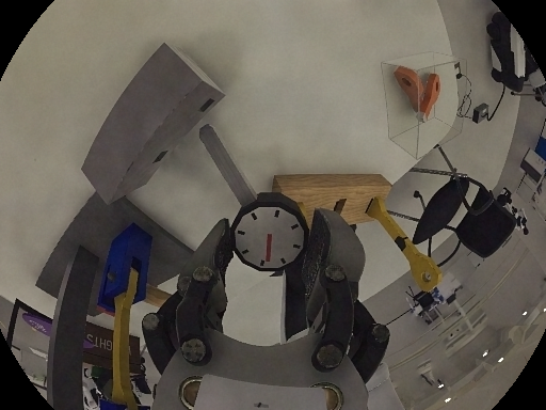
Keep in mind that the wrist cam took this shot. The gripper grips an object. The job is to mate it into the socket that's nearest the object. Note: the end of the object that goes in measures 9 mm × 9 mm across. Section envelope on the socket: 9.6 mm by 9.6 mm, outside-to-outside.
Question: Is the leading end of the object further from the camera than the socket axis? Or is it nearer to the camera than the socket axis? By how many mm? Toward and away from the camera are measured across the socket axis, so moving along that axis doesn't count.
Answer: further, 2 mm
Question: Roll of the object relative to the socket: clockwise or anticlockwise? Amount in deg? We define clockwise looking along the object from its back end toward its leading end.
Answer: Hard to tell from this view: somewhere between 17.0° clockwise and 14.0° anticlockwise. I'd look again from closer, or from another side.
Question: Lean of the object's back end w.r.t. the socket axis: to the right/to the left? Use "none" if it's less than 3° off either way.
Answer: left
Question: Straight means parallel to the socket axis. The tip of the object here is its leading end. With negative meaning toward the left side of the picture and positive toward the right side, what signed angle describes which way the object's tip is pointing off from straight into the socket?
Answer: +10.8°
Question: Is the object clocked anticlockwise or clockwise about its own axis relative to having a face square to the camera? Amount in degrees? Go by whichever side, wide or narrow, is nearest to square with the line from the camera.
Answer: Can't tell exactly from this view: somewhere between 10.0° anticlockwise and 41.0° anticlockwise. A closer look or another angle would help.
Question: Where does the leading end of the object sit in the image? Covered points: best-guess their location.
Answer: (204, 126)
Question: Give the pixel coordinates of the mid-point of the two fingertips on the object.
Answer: (270, 223)
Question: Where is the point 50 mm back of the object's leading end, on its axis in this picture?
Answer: (250, 201)
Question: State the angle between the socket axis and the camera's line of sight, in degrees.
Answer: 72.3°
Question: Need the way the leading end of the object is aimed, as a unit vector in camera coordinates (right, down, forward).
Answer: [-0.50, -0.83, -0.25]
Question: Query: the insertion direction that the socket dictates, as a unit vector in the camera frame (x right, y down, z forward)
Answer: [-0.65, -0.71, -0.26]
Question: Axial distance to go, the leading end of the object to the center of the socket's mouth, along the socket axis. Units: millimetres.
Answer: 8 mm
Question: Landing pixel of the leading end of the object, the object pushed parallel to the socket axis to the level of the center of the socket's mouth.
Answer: (195, 116)
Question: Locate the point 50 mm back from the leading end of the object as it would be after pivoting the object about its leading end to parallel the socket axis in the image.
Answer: (263, 191)
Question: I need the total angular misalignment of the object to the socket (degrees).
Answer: 10.8°
